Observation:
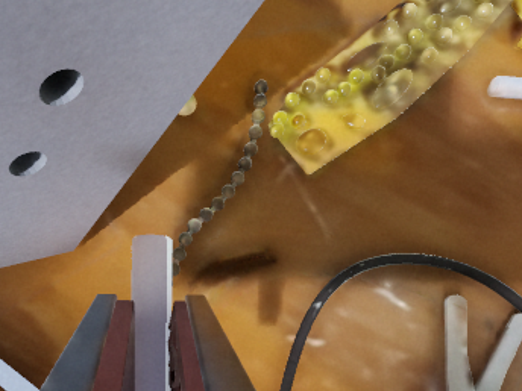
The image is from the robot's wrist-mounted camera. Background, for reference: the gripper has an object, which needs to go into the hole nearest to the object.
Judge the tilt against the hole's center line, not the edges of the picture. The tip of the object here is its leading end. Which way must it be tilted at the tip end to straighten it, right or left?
left
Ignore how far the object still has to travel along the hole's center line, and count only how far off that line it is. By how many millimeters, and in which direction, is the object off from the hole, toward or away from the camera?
4.0 mm toward the camera
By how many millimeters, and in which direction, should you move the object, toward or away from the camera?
4.0 mm away from the camera
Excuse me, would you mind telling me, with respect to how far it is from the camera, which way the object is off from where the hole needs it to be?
Too near the camera
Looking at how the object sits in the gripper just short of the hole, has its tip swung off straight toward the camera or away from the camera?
Its tip has swung 5° toward the camera.
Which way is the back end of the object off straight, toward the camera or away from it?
Away from the camera, by 5°.
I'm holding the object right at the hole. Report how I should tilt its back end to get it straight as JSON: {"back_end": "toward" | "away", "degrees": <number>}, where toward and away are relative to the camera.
{"back_end": "toward", "degrees": 5}
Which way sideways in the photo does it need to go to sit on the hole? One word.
left
